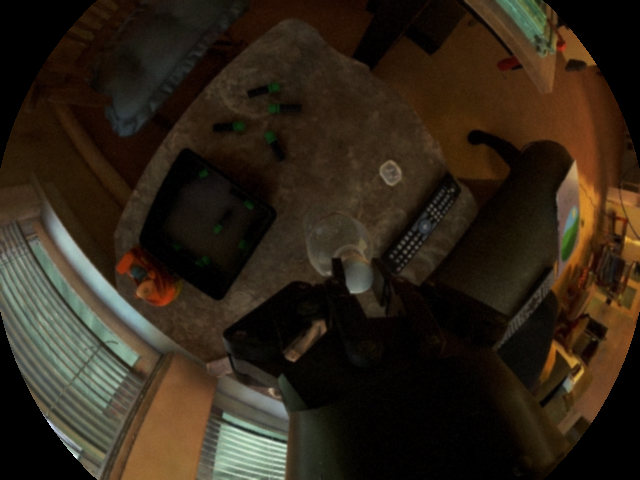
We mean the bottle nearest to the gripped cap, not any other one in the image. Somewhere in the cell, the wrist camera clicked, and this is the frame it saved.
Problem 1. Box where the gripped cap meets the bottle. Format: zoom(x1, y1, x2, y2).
zoom(300, 220, 400, 320)
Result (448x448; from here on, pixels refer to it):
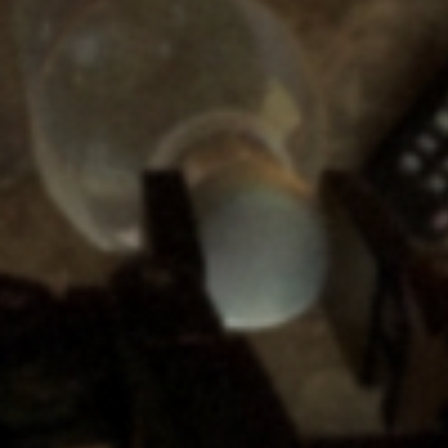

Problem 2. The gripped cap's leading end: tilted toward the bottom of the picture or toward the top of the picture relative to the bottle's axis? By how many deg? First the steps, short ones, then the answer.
Leading end at [246, 235]
10 mm back along its center line: [256, 257]
If it were straight, that would be at [262, 259]
The difference has a component of 1.9 px toward the top of the picture
At about 5.62 px/mm, that's 1.9 / 5.62 = 0.3 mm
Its tail end leans asin(0.3 / 10) = 2° that way, so its leading end points toward the bottom of the picture
Answer: 2 degrees down

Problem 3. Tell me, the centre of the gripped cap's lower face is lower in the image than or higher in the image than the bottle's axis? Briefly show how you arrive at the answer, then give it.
Leading end at [246, 235], bottle at [239, 211]
Gap along the axis ≈ 2.9 mm
Pushed straight on, it lands at [242, 229]
Its miss has a component of 18.5 px toward the bottom of the picture
Scale that way ≈ 5.35 px/mm
Offset = 18.5 / 5.35 = 3.5 mm
Answer: lower

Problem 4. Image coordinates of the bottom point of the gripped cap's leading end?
[242, 306]

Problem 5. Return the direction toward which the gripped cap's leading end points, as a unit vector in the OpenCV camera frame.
[-0.01, -0.22, 0.98]

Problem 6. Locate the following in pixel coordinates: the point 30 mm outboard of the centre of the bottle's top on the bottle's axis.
[290, 285]

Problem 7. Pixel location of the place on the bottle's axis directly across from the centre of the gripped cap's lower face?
[243, 217]
